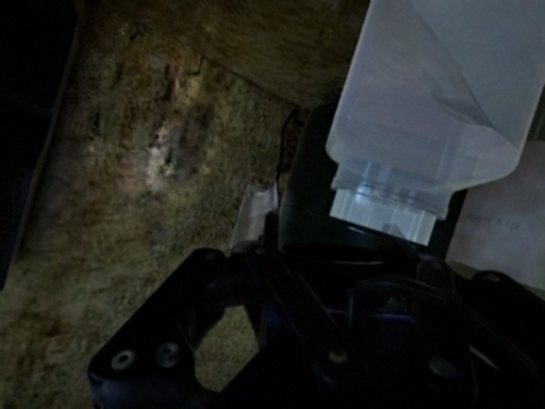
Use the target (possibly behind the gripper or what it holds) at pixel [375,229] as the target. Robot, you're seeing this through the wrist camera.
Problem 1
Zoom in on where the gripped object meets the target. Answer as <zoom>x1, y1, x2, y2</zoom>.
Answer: <zoom>170, 60, 490, 380</zoom>
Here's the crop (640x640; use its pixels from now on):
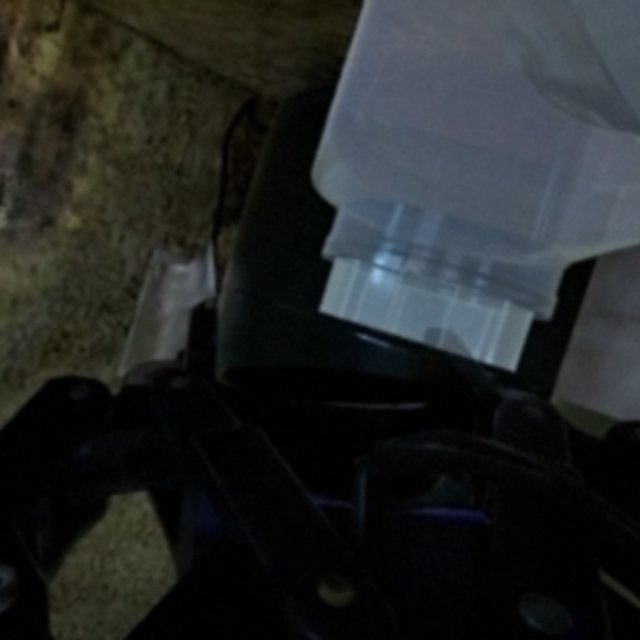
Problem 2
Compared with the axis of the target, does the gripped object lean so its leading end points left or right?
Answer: left
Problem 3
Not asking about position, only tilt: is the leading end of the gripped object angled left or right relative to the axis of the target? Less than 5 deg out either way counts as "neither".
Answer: left
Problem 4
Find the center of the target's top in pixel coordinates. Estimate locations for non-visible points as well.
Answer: (412, 339)
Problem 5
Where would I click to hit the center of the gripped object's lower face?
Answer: (326, 382)
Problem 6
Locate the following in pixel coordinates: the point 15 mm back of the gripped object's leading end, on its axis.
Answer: (322, 444)
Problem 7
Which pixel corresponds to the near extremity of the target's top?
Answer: (417, 342)
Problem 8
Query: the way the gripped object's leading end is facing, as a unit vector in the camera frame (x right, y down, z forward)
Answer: [0.06, -1.00, -0.02]
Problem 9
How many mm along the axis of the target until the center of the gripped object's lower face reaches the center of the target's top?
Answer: 16 mm
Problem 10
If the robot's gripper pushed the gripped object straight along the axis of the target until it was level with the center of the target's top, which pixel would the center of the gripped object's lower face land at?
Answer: (346, 319)
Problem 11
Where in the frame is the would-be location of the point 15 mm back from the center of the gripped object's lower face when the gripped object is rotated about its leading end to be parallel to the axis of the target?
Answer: (307, 442)
